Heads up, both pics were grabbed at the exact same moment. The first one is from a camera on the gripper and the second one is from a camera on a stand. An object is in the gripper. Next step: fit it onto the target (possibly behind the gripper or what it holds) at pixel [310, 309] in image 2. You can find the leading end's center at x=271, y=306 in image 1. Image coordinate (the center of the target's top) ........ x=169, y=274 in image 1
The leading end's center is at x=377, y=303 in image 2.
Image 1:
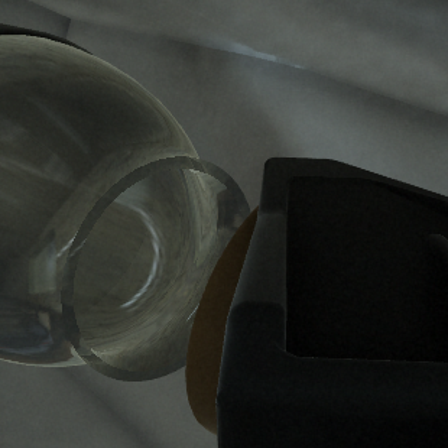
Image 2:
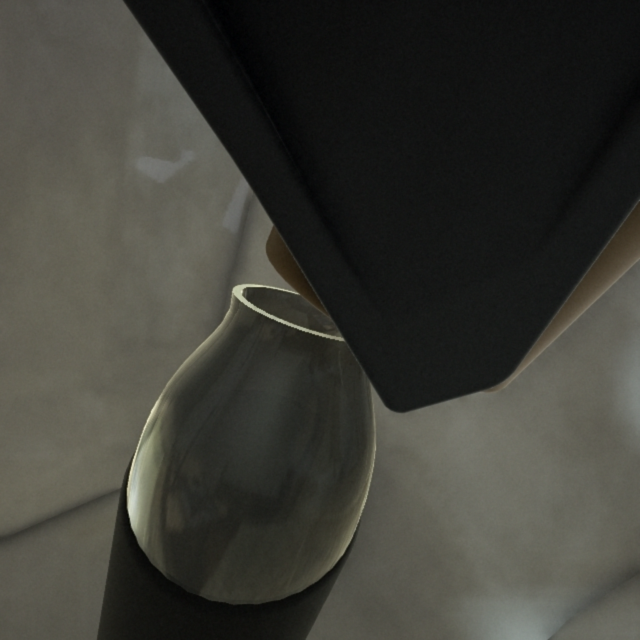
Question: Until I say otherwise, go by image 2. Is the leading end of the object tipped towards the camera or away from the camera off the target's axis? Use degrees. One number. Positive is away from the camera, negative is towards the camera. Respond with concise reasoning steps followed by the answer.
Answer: If it were straight, the object would be seen about 85° from end-on
It's seen about 79° from end-on
Its tail end leans 85 - 79 = 6° towards the camera, so its leading end points away from the camera
=> +6

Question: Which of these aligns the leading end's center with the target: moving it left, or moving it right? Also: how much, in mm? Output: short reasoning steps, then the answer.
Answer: Leading end at x=377, y=303, target at x=310, y=309
Gap along the axis ≈ 8.7 mm
Pushed straight on, it lands at x=362, y=340
Its miss has a component of 59.0 px right
Scale that way ≈ 4.02 px/mm
Offset = 59.0 / 4.02 = 14.7 mm
=> left, 14.7 mm

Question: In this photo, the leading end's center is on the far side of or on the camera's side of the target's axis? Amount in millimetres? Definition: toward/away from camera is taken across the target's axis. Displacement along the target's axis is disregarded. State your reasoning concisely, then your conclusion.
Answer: Image 2: leading end at x=377, y=303, target at x=310, y=309
Image 1: leading end at x=271, y=306, target at x=169, y=274
Let g be the gap along the axis, d the offset away from image 2's camera, and s the offset to the right in image 2
s ≈ 14.7 mm
In image 2 it looks 5.7 mm out along the axis: 0.98 g + 0.21 d - 0.02 s = 5.7
In image 1 it looks 19.5 mm out along the axis: 0.69 g - 0.56 d + 0.47 s = 19.5
Solving: g = 8.7 mm, d = -11.8 mm
=> camera's side, 11.8 mm

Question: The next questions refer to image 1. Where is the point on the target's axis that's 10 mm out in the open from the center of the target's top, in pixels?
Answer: x=206, y=294

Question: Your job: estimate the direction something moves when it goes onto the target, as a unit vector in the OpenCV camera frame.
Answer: [-0.71, -0.34, 0.62]

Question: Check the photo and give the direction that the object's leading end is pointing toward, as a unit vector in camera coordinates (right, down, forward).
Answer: [-0.82, -0.36, 0.44]

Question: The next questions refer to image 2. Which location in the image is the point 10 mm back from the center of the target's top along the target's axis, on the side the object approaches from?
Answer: x=321, y=274

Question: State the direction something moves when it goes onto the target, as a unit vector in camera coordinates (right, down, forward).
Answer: [-0.32, 0.92, 0.24]

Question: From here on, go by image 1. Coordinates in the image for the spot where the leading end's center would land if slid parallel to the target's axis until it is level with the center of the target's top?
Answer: x=239, y=290
